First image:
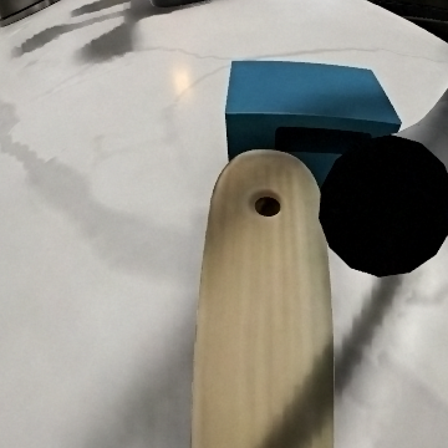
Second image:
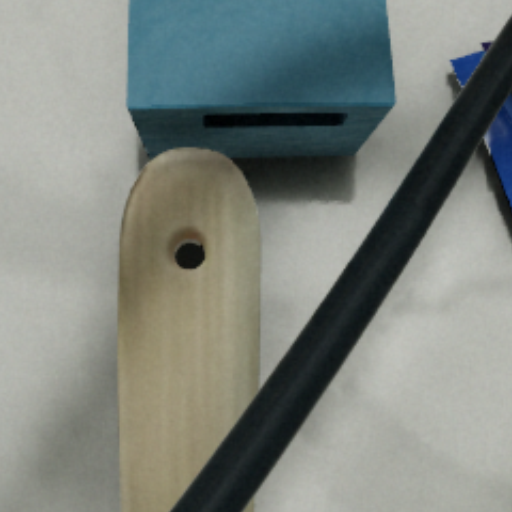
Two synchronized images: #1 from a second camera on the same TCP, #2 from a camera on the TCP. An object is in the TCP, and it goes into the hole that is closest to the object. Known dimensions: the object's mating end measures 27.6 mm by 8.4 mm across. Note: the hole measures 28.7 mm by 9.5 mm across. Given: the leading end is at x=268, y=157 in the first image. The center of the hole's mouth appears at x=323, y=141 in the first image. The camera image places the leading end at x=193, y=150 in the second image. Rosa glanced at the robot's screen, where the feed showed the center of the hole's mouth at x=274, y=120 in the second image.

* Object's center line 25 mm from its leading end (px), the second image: x=188, y=275
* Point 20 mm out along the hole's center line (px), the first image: x=334, y=191
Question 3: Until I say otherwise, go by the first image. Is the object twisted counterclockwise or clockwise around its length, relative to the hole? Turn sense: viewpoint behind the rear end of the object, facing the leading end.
Clockwise
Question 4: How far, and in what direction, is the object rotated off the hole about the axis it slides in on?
2 degrees clockwise
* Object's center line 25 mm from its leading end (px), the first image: x=265, y=230
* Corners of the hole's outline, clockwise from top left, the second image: x=202, y=114, x=350, y=112, x=341, y=125, x=203, y=127
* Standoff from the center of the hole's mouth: 5 mm
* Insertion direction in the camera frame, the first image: [-0.02, -0.87, 0.49]
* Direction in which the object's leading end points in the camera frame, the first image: [0.04, -0.88, 0.47]
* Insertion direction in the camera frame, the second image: [-0.03, -0.99, 0.15]
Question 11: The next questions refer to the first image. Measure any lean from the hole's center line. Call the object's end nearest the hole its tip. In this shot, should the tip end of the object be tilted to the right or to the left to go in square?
It should be tilted to the left.
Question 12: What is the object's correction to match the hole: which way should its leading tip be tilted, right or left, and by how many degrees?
Left, 3 degrees
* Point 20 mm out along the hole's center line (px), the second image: x=278, y=219
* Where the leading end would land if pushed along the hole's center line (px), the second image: x=193, y=125
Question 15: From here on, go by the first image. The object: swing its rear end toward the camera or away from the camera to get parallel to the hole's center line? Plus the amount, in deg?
0°
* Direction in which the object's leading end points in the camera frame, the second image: [0.03, -0.99, 0.14]
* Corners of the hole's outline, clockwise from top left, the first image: x=275, y=126, x=373, y=132, x=365, y=155, x=274, y=151
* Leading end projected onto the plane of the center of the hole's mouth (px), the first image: x=267, y=146
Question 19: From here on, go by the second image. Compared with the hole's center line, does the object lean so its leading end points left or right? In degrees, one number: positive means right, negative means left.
3
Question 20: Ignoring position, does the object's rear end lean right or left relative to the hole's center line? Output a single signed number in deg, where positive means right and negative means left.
-3
